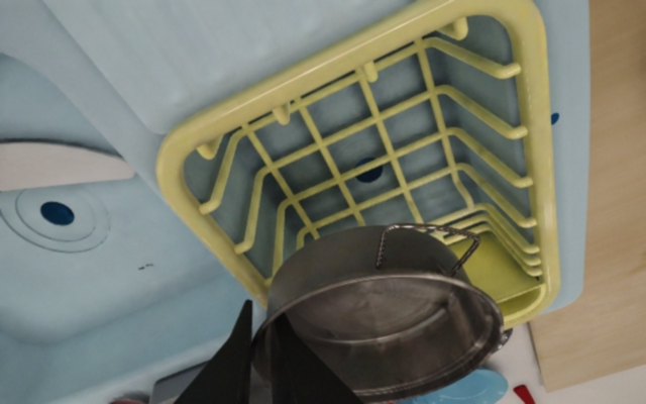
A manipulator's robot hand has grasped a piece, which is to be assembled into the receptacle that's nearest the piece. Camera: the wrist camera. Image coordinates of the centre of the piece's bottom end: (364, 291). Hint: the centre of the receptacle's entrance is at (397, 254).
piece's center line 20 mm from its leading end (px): (372, 330)
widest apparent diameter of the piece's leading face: 189 px
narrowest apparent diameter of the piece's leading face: 115 px
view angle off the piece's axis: 54°
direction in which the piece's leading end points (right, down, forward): [-0.06, -0.64, 0.77]
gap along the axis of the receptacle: 0.53 cm
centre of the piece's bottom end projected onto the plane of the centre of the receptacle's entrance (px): (362, 282)

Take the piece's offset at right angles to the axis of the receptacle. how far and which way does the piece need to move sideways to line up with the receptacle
19.1 mm right

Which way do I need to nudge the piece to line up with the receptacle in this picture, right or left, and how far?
Right, 19.1 mm

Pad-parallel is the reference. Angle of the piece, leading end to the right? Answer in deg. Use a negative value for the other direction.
+4

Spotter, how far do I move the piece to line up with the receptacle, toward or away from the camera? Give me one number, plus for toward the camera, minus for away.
+12.5 mm

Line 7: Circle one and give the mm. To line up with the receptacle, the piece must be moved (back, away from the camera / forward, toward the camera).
Forward, toward the camera, 12.5 mm

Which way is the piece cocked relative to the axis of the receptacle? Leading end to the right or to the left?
right
